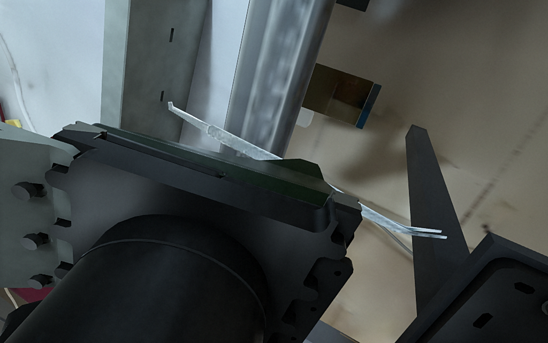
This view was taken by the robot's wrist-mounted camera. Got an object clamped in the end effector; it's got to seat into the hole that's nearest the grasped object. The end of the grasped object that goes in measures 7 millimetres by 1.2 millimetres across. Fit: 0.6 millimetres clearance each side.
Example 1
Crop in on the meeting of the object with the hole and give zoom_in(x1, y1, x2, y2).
zoom_in(130, 50, 230, 150)
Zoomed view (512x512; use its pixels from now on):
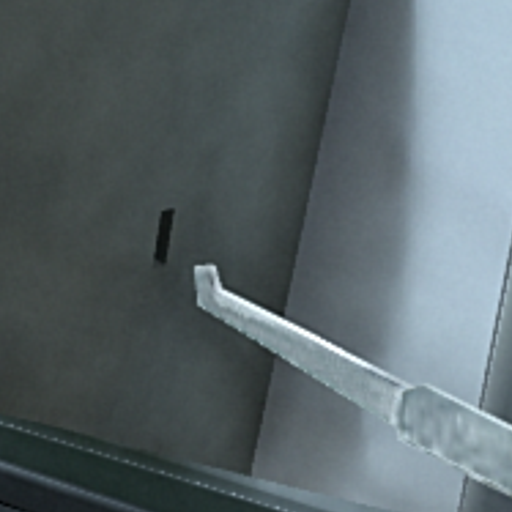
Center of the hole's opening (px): (163, 238)
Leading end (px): (194, 280)
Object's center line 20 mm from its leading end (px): (313, 342)
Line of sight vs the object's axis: 56 degrees
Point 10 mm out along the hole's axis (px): (222, 271)
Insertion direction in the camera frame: [-0.85, -0.49, 0.18]
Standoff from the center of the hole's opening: 2.3 mm
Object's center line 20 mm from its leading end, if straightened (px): (310, 346)
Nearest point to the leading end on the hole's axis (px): (176, 245)
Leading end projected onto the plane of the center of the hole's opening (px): (181, 273)
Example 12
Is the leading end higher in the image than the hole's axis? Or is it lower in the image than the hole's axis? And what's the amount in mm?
2.9 mm lower
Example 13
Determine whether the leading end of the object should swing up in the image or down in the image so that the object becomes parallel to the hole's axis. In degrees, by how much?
2 degrees up
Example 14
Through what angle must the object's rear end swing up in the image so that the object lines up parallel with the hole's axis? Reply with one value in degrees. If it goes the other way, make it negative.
-2
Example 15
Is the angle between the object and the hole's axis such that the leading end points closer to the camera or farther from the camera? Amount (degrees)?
1 degree closer
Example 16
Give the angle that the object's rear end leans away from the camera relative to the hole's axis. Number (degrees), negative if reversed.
1
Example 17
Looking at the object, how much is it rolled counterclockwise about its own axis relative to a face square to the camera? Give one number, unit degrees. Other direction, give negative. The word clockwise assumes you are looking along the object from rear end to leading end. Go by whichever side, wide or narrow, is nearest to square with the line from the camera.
28
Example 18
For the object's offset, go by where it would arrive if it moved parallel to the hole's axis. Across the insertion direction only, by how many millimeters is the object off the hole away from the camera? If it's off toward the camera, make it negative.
+7.0 mm
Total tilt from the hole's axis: 2 degrees
